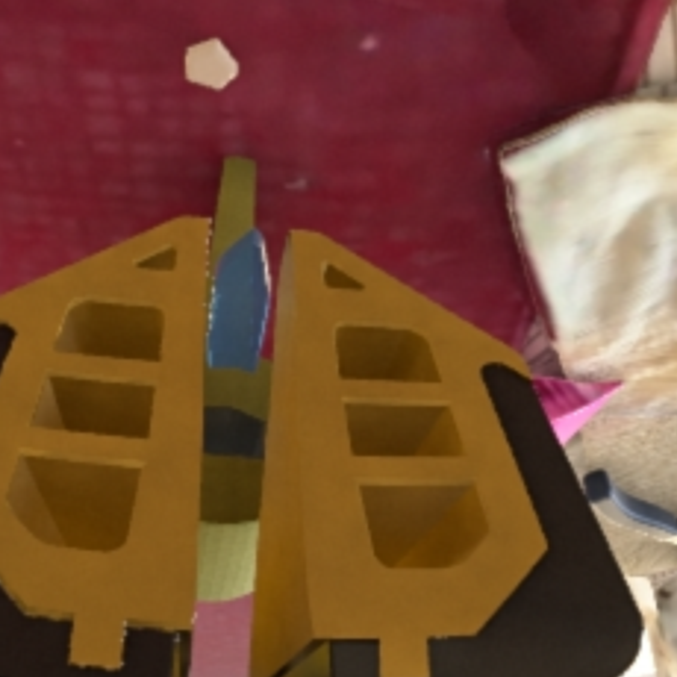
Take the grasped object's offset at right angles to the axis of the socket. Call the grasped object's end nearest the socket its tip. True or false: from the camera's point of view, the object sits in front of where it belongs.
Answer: False
